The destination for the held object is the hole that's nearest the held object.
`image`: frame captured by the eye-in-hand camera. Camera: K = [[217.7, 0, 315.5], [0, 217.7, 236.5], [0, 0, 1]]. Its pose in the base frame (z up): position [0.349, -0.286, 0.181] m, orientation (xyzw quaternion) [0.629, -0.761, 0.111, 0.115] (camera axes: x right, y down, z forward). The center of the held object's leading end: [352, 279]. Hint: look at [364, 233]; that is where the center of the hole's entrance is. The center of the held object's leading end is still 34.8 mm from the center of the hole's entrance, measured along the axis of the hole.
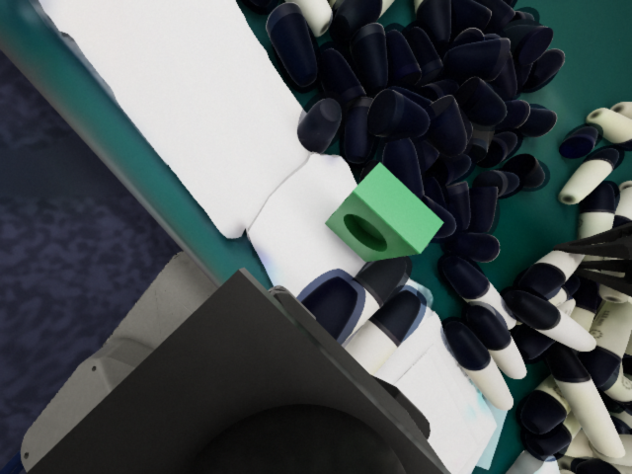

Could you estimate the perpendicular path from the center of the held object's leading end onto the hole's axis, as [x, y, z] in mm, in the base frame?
[9.3, 6.4, -10.7]
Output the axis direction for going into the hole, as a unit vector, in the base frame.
[0.57, -0.82, 0.00]
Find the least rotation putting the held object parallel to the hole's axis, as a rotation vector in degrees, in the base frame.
[-1, -1, 1]
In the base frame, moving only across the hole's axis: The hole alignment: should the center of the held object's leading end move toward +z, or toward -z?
-z
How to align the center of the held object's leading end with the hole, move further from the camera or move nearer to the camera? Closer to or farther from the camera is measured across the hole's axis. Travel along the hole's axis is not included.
Further
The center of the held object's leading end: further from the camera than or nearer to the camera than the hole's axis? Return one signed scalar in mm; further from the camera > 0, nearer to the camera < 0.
-5.2
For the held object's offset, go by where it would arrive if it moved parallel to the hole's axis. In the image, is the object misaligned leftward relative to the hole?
No
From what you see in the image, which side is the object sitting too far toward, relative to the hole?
The right
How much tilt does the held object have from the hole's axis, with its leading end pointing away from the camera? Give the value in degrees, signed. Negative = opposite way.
1
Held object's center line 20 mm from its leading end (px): [333, 301]
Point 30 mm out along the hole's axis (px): [339, 262]
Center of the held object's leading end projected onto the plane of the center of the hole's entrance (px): [381, 243]
